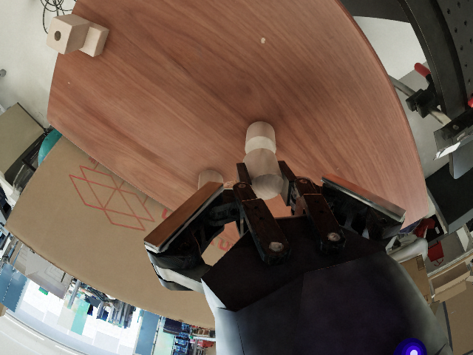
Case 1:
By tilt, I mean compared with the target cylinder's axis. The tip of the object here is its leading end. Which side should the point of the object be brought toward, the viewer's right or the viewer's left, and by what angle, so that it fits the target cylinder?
The viewer's right, 10°
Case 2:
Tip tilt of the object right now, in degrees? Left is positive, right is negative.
+10°
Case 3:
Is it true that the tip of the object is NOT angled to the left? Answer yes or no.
no
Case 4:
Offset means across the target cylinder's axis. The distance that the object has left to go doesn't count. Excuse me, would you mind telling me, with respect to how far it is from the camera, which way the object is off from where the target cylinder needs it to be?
Too near the camera
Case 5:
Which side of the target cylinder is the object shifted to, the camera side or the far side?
The camera side, 2 mm.
